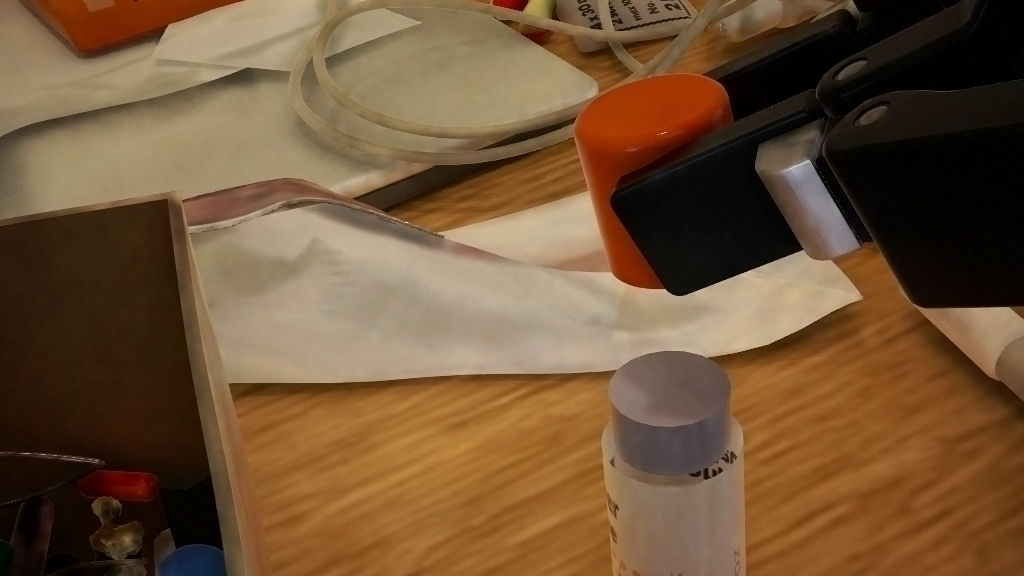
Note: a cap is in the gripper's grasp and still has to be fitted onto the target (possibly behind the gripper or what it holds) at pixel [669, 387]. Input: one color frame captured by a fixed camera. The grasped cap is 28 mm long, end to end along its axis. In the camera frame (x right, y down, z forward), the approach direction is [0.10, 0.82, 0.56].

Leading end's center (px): (683, 249)
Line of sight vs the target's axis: 52°
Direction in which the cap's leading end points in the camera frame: [0.26, 0.84, 0.48]
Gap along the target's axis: 20 mm
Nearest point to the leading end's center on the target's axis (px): (664, 292)
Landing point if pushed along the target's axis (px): (687, 342)
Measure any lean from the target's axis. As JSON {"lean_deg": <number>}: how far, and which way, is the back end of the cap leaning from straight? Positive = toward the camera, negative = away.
{"lean_deg": -4}
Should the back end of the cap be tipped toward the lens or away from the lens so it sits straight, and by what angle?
Toward the lens, 4°
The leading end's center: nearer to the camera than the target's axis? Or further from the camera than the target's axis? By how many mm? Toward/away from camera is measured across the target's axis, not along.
Further, 13 mm
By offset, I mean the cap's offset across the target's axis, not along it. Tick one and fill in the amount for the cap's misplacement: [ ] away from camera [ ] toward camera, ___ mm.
Away from camera, 13 mm
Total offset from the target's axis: 13 mm
